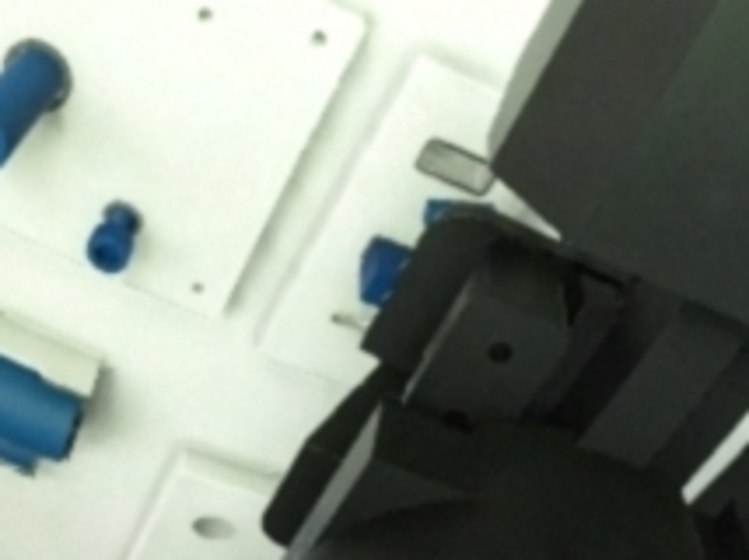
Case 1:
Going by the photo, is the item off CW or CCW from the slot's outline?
It's off 16° CCW.

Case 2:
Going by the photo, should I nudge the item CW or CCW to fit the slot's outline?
Nudge it 16° CW.

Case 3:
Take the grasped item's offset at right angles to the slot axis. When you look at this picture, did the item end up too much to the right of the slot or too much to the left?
left

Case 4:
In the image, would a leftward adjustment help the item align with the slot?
No

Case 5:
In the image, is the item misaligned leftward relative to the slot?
Yes
